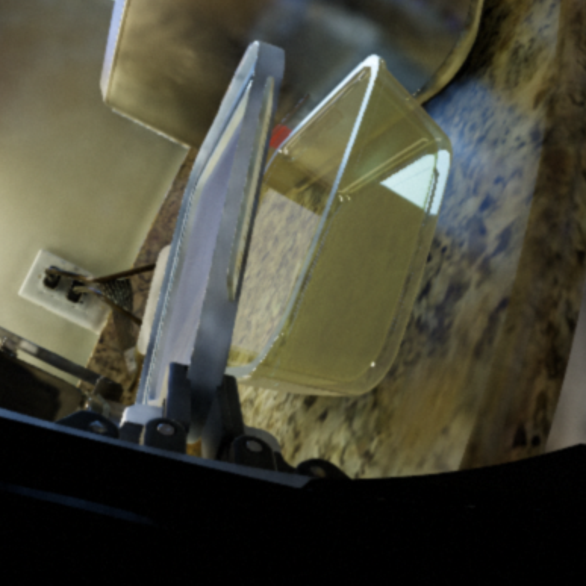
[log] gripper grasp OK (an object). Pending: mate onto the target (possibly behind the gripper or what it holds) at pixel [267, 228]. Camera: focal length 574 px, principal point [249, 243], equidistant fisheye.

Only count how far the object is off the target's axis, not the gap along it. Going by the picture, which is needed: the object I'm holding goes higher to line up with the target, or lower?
higher
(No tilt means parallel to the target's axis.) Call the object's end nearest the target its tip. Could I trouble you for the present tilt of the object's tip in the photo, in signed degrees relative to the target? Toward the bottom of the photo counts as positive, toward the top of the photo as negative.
-11°
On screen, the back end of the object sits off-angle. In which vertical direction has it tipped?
Down
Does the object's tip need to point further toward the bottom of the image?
Yes
